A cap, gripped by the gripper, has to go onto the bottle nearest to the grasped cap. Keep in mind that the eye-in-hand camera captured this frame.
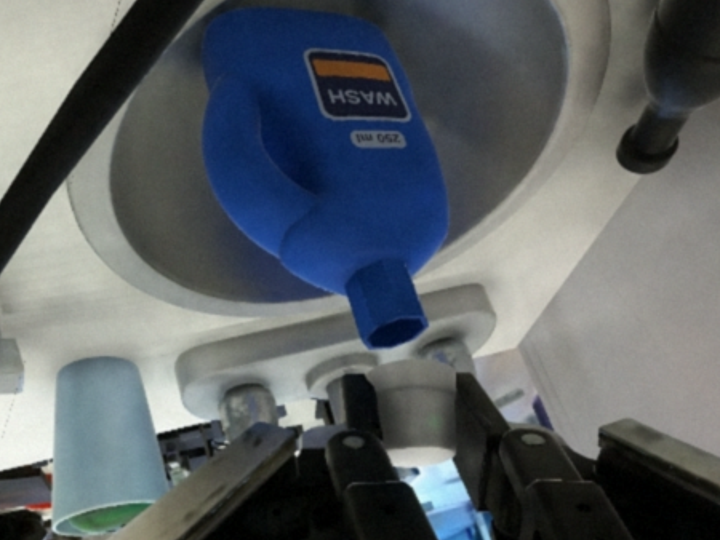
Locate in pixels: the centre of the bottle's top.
[395, 333]
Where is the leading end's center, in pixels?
[408, 377]
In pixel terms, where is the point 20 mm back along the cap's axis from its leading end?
[414, 447]
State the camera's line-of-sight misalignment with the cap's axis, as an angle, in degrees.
67°
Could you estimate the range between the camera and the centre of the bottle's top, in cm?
17.6 cm
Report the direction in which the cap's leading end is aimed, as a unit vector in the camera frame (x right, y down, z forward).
[0.00, -0.92, 0.39]
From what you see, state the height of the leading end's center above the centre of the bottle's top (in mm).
14 mm
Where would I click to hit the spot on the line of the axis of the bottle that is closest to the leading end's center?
[410, 377]
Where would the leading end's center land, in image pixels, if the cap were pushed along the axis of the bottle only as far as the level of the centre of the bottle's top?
[393, 333]
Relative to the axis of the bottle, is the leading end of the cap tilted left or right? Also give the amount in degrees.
Right, 14°
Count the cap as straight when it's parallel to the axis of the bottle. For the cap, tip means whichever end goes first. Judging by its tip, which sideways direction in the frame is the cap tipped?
Right
